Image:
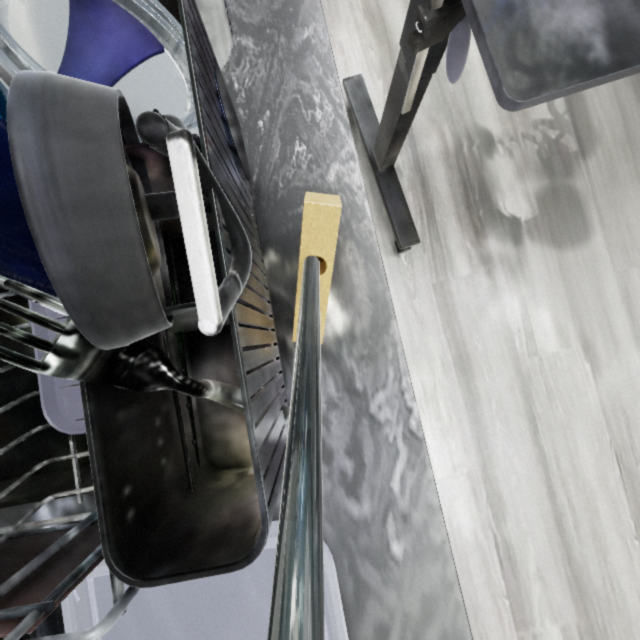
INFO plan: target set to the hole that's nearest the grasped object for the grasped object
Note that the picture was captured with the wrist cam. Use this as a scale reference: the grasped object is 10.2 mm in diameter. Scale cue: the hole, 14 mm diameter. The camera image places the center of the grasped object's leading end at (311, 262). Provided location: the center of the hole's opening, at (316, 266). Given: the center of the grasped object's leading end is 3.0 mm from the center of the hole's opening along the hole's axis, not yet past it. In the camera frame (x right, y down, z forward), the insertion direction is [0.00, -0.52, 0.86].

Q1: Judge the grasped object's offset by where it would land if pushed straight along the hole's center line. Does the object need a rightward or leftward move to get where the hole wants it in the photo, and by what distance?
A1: Rightward, 3.1 mm
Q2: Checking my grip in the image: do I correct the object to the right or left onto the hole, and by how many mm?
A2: Right, 3.1 mm
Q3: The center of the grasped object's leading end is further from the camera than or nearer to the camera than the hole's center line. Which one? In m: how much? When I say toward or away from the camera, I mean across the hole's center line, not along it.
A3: 0.0033 m nearer
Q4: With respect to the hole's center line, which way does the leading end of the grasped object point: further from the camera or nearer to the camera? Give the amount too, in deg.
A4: 1° nearer
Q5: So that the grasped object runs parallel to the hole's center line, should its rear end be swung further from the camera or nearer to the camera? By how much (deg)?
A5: 1° nearer
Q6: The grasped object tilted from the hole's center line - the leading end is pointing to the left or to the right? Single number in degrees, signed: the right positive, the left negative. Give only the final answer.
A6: -1
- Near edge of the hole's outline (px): (316, 256)
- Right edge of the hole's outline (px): (326, 266)
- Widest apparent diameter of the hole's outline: 21 px
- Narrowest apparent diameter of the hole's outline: 20 px
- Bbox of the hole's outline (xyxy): [305, 256, 326, 276]
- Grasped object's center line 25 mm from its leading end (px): (310, 279)
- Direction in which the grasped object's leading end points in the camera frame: [-0.01, -0.53, 0.85]
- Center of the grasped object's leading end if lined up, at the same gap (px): (316, 267)
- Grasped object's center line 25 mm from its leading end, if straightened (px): (310, 278)
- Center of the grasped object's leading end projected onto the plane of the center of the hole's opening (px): (311, 261)
